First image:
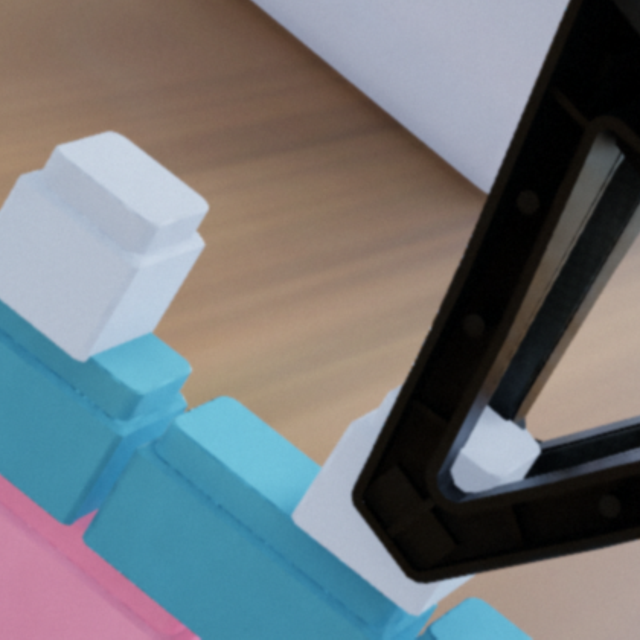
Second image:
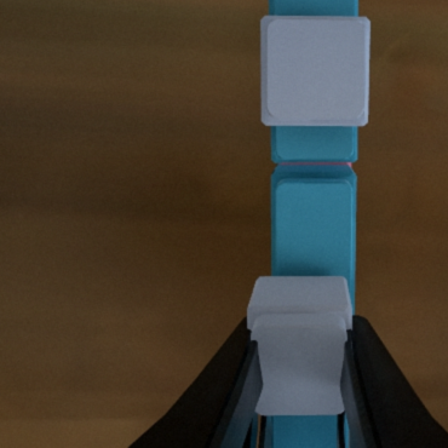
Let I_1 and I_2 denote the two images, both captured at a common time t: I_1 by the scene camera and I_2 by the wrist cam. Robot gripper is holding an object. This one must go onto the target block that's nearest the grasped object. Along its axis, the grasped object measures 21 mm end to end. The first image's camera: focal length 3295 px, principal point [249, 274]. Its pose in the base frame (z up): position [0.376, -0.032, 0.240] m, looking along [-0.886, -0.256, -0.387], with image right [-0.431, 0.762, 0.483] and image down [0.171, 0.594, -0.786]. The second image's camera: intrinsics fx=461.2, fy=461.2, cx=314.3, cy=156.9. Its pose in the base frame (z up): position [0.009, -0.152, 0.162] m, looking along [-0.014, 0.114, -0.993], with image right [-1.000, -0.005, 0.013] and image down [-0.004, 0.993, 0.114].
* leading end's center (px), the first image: [382, 547]
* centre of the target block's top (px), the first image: [309, 494]
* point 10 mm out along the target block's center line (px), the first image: [348, 433]
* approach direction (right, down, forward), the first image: [-0.48, 0.79, 0.39]
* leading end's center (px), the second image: [301, 318]
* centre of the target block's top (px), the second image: [313, 263]
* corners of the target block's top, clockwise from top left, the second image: [274, 181], [353, 181], [351, 342], [275, 342]
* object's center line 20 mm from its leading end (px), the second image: [299, 369]
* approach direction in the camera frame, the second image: [-0.01, -0.11, 0.99]
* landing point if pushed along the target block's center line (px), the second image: [301, 315]
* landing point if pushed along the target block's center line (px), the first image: [375, 558]

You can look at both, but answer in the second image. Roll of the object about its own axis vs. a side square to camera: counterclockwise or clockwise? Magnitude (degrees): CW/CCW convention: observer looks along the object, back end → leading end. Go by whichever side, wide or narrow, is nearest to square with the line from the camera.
counterclockwise, 3°

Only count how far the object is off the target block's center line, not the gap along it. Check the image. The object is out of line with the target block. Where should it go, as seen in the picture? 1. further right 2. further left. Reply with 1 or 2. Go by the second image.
1

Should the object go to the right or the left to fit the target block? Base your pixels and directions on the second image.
It should go to the right.

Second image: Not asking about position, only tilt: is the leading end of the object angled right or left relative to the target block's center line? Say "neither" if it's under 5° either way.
neither

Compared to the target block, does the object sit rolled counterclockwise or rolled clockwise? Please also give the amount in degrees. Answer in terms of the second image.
counterclockwise, 1°

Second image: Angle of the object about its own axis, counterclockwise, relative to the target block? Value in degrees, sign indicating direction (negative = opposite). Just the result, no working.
1

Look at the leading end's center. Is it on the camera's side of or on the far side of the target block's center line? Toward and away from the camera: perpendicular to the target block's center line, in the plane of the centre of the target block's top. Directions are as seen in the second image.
far side

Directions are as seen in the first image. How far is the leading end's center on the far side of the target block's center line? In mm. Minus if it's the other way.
-5

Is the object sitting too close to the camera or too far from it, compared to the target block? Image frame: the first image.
Too close

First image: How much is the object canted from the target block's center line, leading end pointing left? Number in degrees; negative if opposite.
0
